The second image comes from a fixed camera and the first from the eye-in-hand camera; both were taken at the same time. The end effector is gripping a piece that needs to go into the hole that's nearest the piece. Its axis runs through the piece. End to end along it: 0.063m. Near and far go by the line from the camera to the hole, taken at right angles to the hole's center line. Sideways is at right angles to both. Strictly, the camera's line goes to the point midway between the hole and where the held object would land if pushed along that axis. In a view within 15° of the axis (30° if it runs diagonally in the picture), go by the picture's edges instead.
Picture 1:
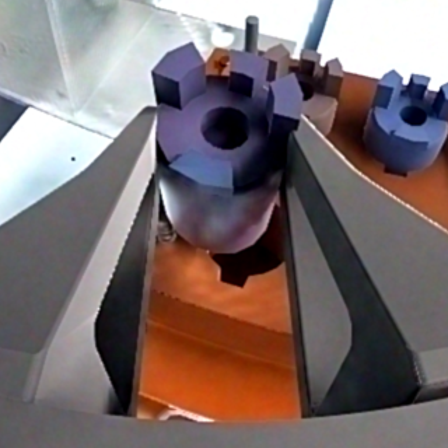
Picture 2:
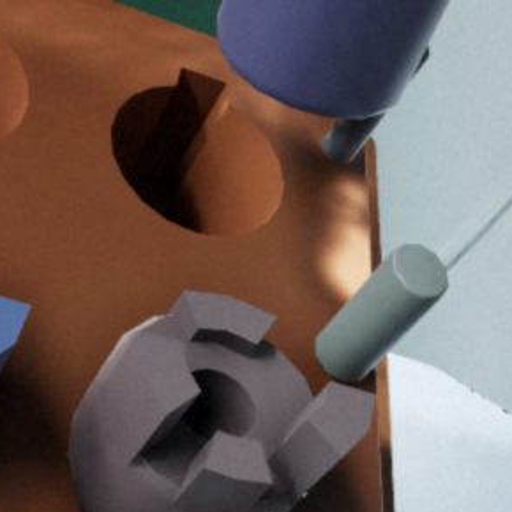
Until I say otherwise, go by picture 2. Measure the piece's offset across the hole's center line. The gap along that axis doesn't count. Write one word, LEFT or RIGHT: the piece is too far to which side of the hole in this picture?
RIGHT
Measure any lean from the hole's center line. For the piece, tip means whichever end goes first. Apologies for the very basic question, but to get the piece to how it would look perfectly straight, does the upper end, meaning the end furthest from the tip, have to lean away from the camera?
No
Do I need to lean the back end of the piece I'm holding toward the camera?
Yes.
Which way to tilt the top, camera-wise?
Toward the camera.
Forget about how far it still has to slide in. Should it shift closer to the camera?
Yes
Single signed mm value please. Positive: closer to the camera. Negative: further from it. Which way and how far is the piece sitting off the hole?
-5.6
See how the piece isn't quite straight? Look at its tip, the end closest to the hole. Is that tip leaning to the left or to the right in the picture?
Right
